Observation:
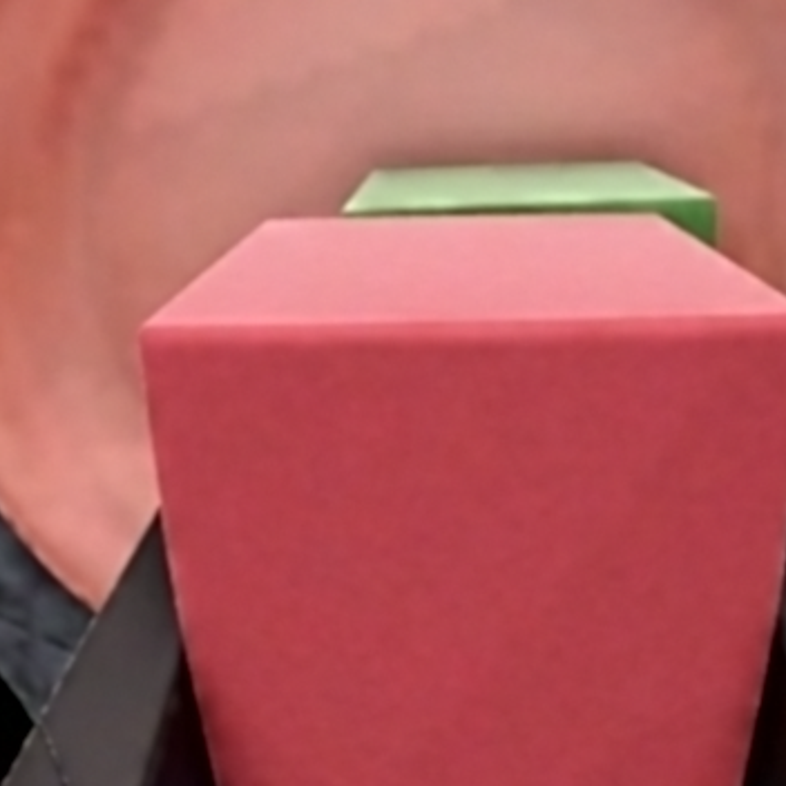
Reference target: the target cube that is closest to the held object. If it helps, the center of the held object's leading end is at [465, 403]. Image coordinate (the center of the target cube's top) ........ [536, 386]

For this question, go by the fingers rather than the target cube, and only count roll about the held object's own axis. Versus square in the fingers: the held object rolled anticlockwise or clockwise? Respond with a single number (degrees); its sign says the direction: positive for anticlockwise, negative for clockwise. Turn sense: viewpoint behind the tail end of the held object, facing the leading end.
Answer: -1

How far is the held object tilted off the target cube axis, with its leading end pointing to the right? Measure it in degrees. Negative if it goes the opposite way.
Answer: 0

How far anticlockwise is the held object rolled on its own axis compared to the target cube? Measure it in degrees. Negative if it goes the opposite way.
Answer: -1

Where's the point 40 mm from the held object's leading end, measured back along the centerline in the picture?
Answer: [478, 562]

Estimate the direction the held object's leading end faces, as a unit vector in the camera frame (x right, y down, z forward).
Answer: [-0.04, -0.23, 0.97]

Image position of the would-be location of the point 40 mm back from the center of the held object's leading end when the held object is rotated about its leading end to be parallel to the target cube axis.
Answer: [474, 565]

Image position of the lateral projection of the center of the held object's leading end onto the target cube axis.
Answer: [539, 394]

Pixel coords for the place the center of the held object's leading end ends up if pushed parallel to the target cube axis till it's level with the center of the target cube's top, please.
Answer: [464, 395]

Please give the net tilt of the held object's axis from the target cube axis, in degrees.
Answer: 1 degree
